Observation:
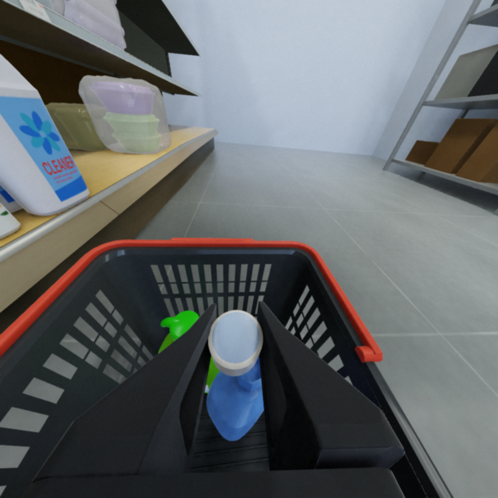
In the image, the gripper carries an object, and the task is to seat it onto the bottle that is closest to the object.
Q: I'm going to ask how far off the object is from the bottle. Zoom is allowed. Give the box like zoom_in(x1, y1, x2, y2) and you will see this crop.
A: zoom_in(180, 290, 310, 420)
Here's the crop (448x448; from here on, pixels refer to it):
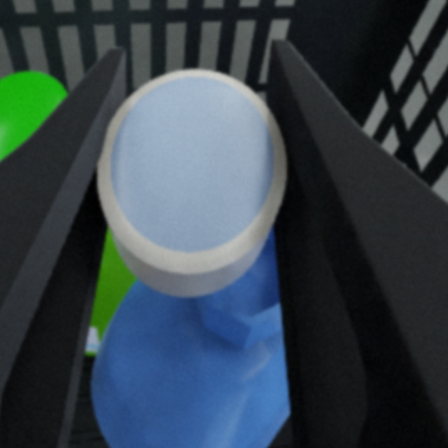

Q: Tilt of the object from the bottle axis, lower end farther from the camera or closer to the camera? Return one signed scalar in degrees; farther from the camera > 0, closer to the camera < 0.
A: 5
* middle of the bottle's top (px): (250,253)
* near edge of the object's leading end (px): (172,297)
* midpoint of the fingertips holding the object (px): (197,67)
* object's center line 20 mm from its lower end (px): (193,159)
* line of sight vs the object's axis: 15°
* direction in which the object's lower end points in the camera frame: [-0.07, 0.72, 0.69]

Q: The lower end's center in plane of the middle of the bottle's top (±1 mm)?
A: no
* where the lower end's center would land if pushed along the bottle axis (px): (189,245)
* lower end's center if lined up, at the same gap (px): (262,206)
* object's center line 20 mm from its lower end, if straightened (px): (194,146)
